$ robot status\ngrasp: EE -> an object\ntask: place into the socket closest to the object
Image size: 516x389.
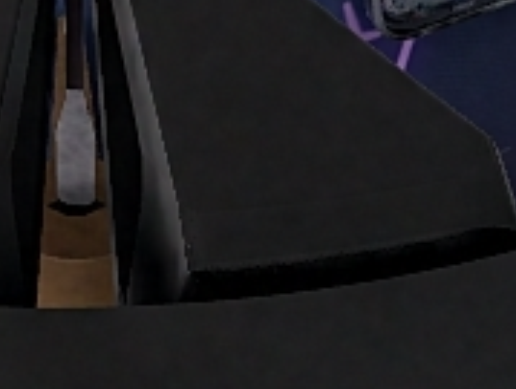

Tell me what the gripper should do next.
It's lined up and straight, so push it straight in.
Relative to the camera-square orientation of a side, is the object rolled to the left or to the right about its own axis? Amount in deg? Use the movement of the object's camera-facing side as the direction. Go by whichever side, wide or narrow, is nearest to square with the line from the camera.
Can't tell exactly from this view: somewhere between 35° left and 7° left. I'd look again from closer, or from another side.
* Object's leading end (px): [75, 204]
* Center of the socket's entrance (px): [76, 205]
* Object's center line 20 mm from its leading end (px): [75, 114]
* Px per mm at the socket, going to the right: 6.2
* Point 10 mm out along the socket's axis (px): [76, 162]
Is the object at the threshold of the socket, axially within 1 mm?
Yes
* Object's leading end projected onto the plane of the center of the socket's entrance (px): [75, 204]
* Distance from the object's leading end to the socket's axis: 0.000 m
